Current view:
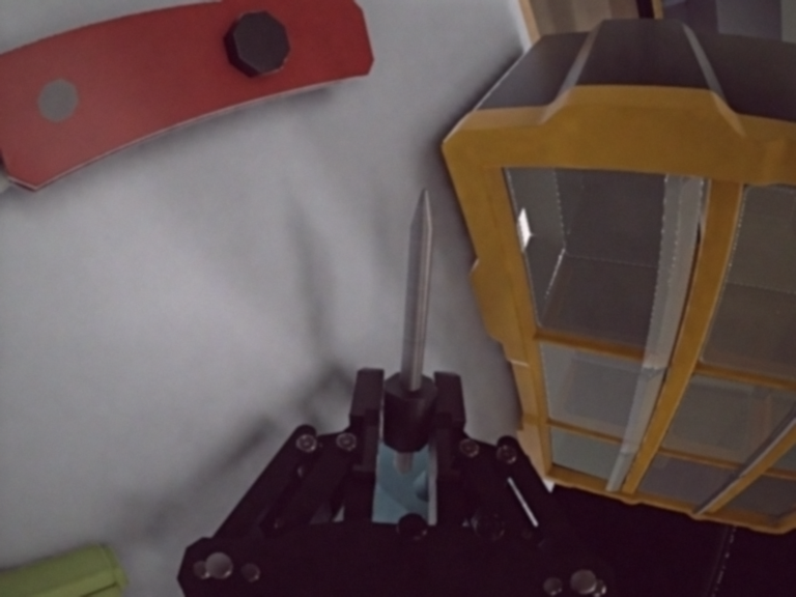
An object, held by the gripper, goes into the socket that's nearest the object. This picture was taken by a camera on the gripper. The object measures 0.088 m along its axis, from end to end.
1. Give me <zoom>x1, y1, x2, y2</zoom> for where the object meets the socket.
<zoom>270, 310, 520, 560</zoom>
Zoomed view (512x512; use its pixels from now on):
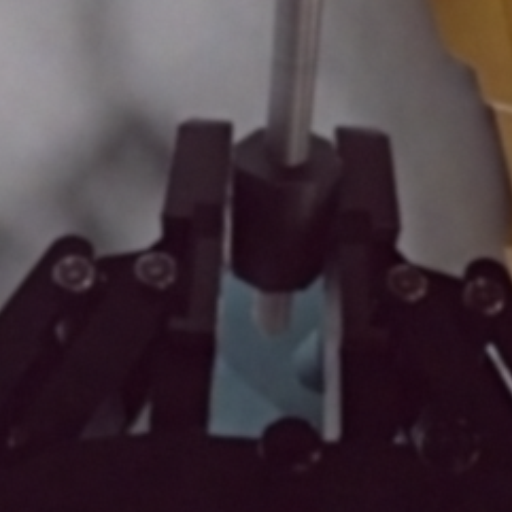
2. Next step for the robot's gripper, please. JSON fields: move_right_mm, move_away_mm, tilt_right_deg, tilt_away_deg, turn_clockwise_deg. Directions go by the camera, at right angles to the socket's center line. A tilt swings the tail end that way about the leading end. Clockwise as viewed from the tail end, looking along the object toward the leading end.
{"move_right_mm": 12.0, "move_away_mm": 1.7, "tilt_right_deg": -8, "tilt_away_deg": 1, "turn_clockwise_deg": 0}
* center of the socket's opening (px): [347, 359]
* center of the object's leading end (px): [271, 330]
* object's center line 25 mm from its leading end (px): [281, 210]
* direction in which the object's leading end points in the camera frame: [-0.05, 0.93, 0.37]
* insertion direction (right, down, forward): [0.08, 0.93, 0.35]
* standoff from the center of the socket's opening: 10.4 mm
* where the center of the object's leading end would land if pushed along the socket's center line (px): [276, 372]
